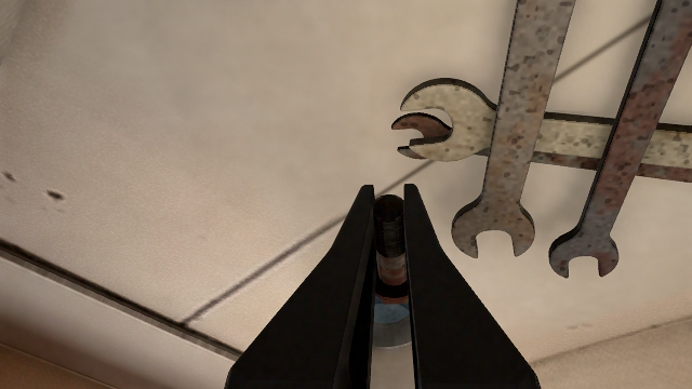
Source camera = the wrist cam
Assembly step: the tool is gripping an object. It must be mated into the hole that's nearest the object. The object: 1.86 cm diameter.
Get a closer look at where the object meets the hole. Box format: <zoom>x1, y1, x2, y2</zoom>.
<zoom>270, 159, 500, 389</zoom>
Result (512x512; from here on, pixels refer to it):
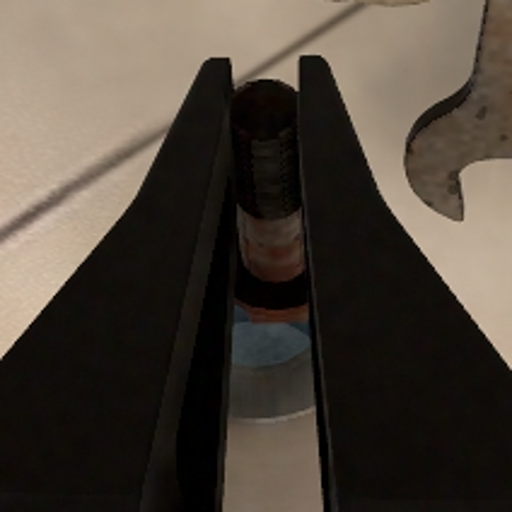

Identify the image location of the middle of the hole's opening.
[255, 300]

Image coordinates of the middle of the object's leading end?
[278, 284]

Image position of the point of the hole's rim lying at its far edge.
[252, 239]

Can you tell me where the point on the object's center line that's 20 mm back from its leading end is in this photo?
[272, 210]

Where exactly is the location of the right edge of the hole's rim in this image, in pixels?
[329, 297]

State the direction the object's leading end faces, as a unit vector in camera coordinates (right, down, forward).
[0.11, 0.64, 0.76]

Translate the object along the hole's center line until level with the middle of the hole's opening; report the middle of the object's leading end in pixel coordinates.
[279, 309]

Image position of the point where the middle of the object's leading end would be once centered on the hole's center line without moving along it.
[253, 276]

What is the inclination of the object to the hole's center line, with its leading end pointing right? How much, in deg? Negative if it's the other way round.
1

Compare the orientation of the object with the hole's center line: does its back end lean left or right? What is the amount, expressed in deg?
1° left

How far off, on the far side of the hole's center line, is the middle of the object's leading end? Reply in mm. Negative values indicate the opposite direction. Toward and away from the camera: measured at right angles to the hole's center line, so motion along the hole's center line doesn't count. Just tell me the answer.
-1.7

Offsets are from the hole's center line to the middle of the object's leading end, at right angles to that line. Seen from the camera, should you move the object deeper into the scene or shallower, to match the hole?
Deeper

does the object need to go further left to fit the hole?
yes

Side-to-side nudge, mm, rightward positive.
-3.6 mm
